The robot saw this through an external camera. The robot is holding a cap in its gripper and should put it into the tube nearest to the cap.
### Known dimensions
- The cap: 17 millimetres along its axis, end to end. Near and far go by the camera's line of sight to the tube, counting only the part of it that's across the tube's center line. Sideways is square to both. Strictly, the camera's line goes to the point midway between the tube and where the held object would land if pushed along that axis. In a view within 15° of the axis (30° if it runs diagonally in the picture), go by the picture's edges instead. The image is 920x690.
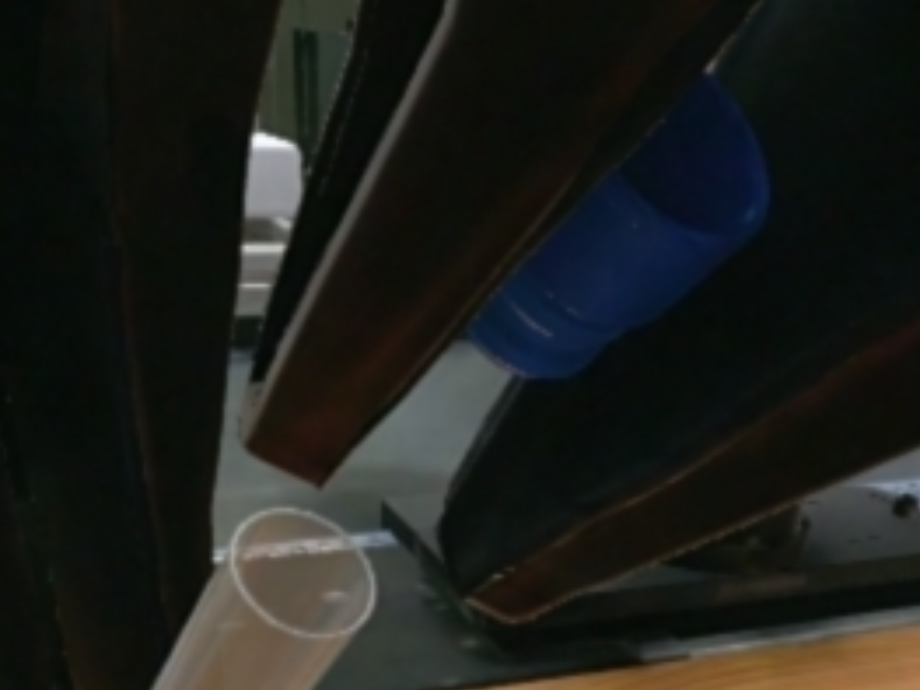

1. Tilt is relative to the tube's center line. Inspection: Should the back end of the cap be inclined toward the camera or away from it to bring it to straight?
The back end should be inclined 9° away from the camera.
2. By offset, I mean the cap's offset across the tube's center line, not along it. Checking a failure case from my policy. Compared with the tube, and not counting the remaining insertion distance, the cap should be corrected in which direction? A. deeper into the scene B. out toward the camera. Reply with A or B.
B
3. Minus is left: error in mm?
2.1 mm
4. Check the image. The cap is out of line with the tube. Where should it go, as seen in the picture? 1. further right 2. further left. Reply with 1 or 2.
2
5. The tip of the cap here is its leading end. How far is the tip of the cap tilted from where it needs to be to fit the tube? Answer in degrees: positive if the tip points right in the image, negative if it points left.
-7°
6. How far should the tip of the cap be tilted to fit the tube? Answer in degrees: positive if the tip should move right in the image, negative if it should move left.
+7°
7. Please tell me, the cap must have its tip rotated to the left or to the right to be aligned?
To the right.
